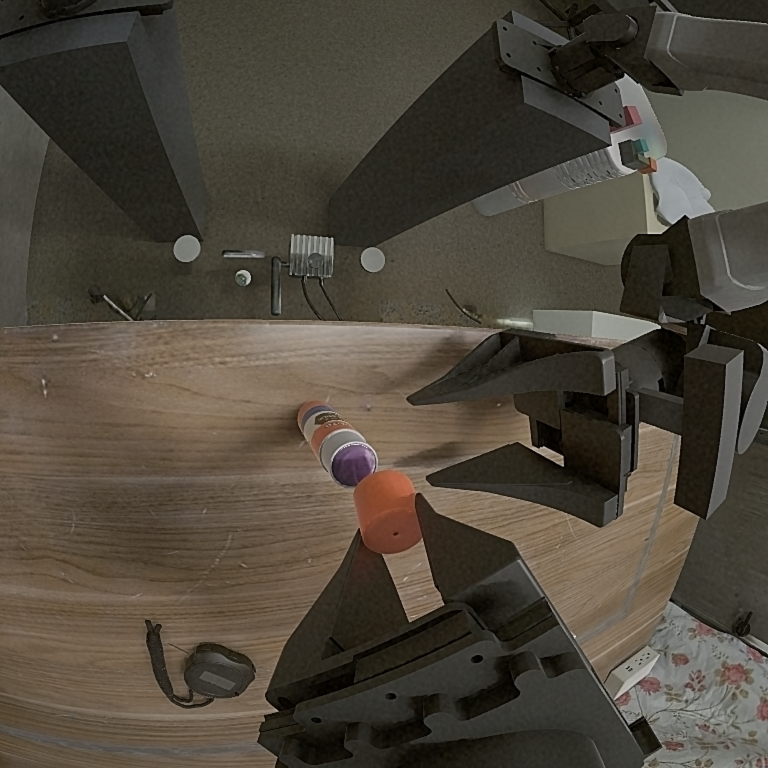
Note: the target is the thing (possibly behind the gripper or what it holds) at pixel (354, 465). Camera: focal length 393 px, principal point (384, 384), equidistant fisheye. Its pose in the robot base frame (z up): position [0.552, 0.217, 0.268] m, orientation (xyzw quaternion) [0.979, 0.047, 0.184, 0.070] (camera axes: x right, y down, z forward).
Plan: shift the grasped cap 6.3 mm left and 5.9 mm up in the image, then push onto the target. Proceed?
Not yet. Swing the grasped cap's back end 8 degrees right and 16 degrees up in the image, pivoting on its leading end. Then make that move, and guide it straight on.
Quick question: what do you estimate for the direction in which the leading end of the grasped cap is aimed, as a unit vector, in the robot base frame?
[0.11, 0.28, -0.95]
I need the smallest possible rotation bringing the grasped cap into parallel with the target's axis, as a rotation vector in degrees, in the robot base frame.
[-17, 7, 0]
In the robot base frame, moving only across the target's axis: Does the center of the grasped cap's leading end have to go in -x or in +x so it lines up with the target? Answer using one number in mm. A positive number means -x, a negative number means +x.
+7.0
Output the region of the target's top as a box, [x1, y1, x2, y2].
[329, 441, 378, 488]
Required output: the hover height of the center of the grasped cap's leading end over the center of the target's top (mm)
23.2
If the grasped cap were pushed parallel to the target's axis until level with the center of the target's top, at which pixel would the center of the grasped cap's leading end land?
(366, 475)
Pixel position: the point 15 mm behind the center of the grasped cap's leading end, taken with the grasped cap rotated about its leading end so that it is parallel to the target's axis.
(396, 508)
